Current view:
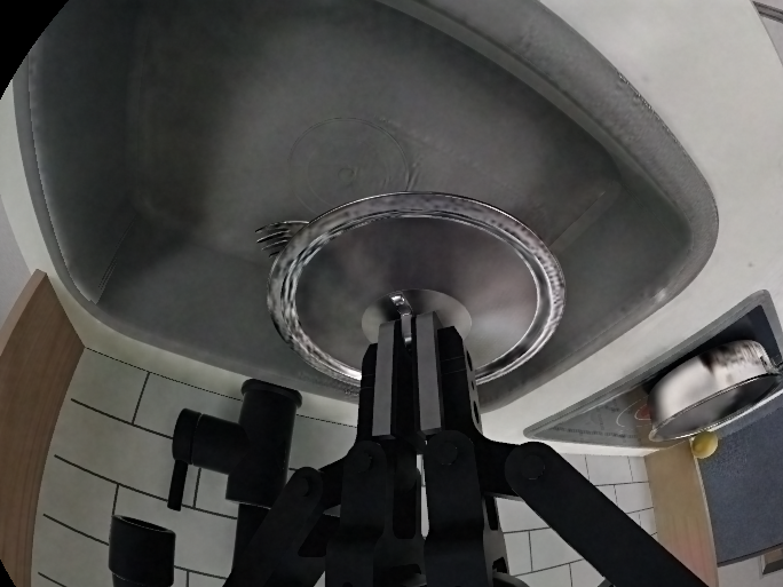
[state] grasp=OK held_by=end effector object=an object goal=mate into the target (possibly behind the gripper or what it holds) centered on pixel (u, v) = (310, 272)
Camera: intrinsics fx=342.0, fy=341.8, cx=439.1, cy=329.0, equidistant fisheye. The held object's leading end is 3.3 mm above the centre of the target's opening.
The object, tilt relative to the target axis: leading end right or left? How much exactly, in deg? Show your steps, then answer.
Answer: Leading end at [417, 318]
10 mm back along its center line: [417, 342]
If it were straight, that would be at [416, 343]
The difference has a component of 0.0 px left
At about 3.16 px/mm, that's 0.0 / 3.16 = 0.0 mm
Its back end leans asin(0.0 / 10) = 0° that way
So: 0 degrees

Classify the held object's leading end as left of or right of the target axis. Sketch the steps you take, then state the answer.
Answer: Leading end at [417, 318], target at [310, 272]
Gap along the axis ≈ 3.3 mm
Pushed straight in, it lands at [417, 310]
Its miss has a component of 111.2 px right
Scale that way ≈ 3.14 px/mm
Offset = 111.2 / 3.14 = 35.4 mm
So: right

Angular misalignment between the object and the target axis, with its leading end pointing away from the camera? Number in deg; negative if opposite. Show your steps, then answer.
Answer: If it were straight, the object would be seen about 52° from end-on
It's seen about 51° from end-on
Its back end leans 52 - 51 = 1° closer to the camera, so its leading end points farther from the camera
So: 1

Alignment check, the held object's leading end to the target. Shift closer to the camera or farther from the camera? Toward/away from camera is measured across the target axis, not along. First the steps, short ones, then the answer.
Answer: Leading end at [417, 318], target at [310, 272]
Gap along the axis ≈ 3.3 mm
Pushed straight in, it lands at [417, 310]
Its miss has a component of 23.5 px farther from the camera
Scale that way ≈ 2.09 px/mm
Offset = 23.5 / 2.09 = 11.2 mm
So: closer

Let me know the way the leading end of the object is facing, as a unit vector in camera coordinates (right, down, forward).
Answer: [-0.04, -0.79, 0.61]

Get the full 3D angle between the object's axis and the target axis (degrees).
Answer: 2 degrees
